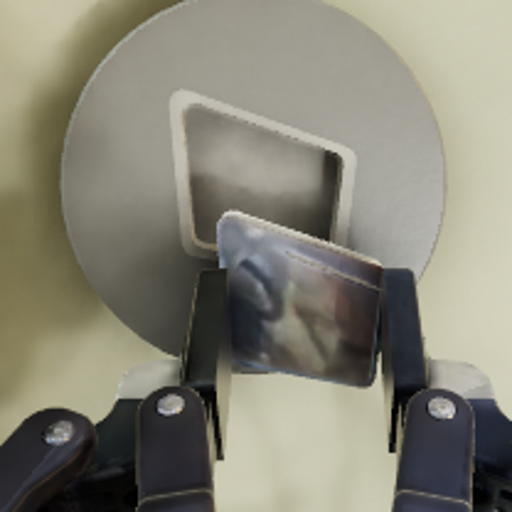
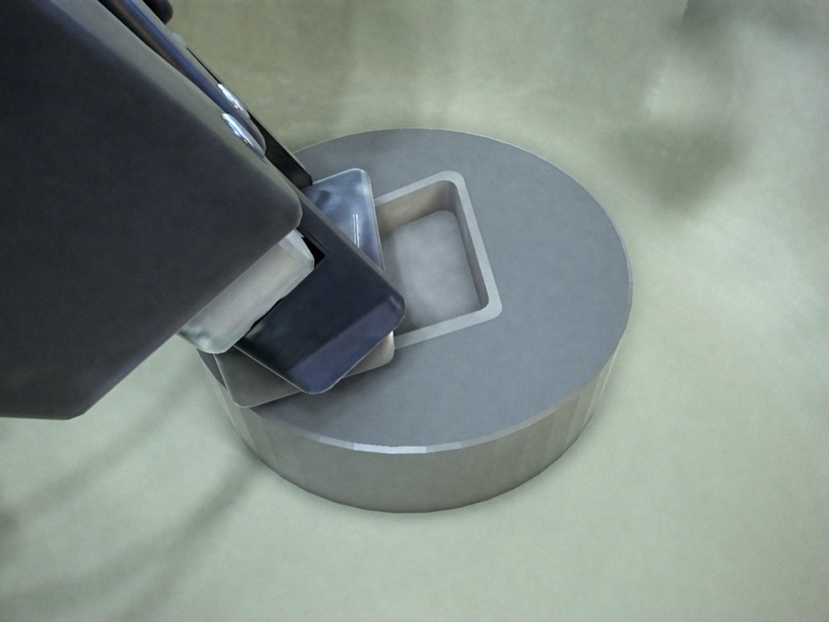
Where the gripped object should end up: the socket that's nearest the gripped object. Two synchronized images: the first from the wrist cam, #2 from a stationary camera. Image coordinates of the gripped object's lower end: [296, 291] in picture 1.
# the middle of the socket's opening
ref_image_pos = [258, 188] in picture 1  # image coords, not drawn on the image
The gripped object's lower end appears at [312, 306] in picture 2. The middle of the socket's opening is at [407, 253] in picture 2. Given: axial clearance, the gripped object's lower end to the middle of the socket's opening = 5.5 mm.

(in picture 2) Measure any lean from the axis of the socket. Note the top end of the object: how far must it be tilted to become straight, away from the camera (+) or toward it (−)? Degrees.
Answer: -3°
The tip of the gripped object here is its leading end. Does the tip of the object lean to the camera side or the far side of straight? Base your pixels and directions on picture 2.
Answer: It leans to the camera side, by 3°.
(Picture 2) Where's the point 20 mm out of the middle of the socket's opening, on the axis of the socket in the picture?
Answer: [404, 181]
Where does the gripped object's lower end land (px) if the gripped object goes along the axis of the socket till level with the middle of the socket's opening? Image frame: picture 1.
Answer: [294, 287]
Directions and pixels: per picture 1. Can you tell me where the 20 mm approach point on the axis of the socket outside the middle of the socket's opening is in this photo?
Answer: [261, 195]
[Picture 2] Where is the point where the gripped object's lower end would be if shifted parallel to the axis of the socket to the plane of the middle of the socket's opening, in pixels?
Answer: [315, 324]
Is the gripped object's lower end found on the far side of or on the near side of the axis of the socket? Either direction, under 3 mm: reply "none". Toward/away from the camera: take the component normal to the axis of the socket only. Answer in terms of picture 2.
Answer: Near side
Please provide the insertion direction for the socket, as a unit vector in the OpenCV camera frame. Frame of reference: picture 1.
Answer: [-0.09, -0.14, 0.99]
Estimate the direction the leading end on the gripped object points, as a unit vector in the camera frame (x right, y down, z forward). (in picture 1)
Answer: [-0.03, -0.13, 0.99]
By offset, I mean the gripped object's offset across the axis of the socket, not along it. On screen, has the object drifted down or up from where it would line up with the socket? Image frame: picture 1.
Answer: Down
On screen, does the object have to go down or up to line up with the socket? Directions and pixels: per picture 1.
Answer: Up
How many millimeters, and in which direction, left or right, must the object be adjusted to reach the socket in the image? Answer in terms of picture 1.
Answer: 9 mm, left
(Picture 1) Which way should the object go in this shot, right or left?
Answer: It should go left.
